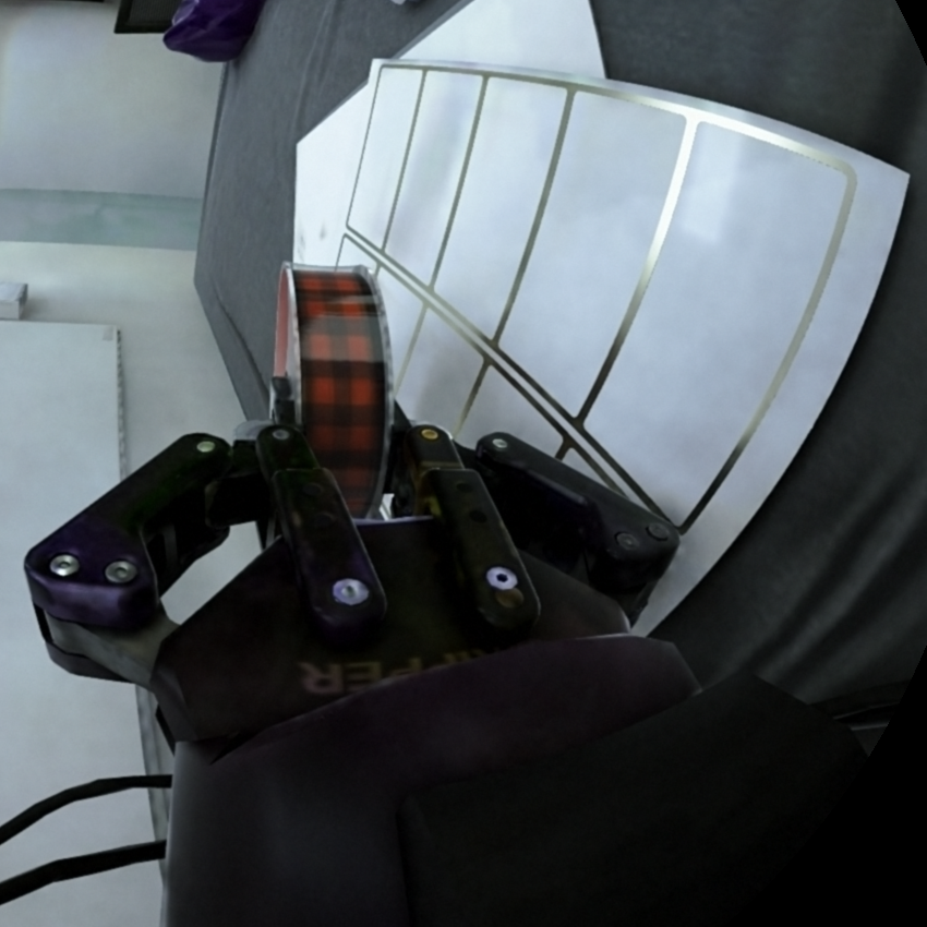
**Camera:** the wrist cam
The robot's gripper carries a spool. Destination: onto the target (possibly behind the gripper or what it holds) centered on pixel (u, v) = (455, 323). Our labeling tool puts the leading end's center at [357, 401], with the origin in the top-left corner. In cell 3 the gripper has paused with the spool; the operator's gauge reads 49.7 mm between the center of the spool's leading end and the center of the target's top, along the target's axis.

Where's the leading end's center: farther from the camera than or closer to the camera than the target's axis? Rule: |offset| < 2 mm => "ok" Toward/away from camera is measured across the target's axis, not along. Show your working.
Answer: Leading end at [357, 401], target at [455, 323]
Gap along the axis ≈ 49.7 mm
Pushed straight on, it lands at [463, 401]
Its miss has a component of 11.0 px closer to the camera
Scale that way ≈ 1.49 px/mm
Offset = 11.0 / 1.49 = 7.4 mm
Answer: closer
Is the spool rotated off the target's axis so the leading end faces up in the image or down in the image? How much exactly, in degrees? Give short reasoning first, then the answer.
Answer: Leading end at [357, 401]
20 mm back along its center line: [302, 400]
If it were straight, that would be at [306, 401]
The difference has a component of 0.8 px down in the image
At about 2.83 px/mm, that's 0.8 / 2.83 = 0.3 mm
Its rear end leans asin(0.3 / 20) = 1° that way, so its leading end points up in the image
Answer: up, 1°
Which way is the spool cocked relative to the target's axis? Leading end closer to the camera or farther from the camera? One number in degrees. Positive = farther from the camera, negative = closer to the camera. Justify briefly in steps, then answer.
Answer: If it were straight, the spool would be seen about 62° from end-on
It's seen about 77° from end-on
Its rear end leans 77 - 62 = 15° farther from the camera, so its leading end points closer to the camera
Answer: -15
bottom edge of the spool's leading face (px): [348, 531]
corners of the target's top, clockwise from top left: [371, 57], [910, 172], [503, 757], [300, 369]
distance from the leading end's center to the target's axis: 32.9 mm
